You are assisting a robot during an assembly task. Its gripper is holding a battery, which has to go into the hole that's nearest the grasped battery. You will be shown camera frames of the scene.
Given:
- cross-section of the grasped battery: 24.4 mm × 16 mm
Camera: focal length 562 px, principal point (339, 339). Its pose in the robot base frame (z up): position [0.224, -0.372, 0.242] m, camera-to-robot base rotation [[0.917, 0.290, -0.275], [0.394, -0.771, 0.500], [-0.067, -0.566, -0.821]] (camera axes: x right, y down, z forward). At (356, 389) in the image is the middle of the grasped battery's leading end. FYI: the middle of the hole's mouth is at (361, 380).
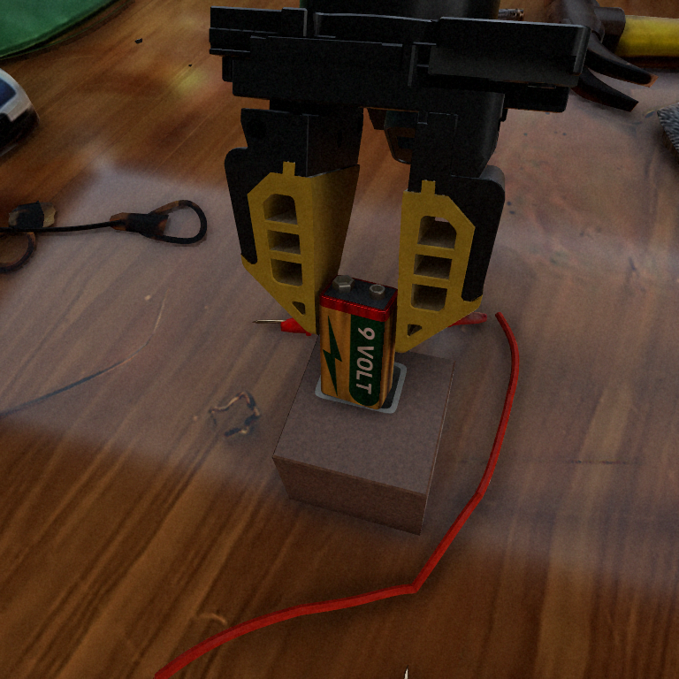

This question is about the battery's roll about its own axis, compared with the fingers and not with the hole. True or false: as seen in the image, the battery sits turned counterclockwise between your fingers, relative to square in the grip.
False
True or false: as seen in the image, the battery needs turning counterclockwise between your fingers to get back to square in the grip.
True
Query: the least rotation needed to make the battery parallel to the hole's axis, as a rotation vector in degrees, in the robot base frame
[17, 3, 0]
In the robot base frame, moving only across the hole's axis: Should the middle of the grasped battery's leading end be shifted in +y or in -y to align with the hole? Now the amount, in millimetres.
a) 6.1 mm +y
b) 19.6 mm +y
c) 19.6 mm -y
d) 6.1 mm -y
a
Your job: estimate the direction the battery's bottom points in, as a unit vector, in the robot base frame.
[0.05, -0.29, -0.96]
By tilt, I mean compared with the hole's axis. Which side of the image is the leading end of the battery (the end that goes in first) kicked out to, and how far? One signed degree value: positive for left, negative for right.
5°
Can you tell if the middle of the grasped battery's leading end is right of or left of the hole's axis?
Left
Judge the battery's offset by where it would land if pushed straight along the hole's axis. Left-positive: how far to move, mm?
-2.1 mm
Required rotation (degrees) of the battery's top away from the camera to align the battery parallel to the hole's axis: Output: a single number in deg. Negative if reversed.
-16
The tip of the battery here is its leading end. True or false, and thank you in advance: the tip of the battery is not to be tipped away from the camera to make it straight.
False
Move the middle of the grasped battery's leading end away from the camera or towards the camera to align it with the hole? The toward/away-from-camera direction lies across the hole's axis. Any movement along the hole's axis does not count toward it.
Away
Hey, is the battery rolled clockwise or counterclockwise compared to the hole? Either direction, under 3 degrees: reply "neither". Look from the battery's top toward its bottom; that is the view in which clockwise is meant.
Clockwise
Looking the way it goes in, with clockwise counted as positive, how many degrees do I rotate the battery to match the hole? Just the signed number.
-6
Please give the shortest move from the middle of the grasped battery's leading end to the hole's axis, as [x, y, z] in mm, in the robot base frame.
[-0.7, 6.1, 0.0]
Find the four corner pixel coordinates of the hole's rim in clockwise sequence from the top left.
(334, 352), (402, 366), (390, 410), (319, 394)
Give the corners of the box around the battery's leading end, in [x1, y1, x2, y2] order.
[319, 368, 393, 412]
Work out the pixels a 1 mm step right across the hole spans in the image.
2.5
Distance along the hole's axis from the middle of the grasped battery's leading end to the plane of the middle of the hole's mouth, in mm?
3.3 mm
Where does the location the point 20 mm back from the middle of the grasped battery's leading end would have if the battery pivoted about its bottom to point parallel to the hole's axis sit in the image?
(354, 361)
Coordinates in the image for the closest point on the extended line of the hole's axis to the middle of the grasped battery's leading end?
(360, 376)
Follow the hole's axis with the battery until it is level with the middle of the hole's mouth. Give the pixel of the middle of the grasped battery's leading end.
(356, 393)
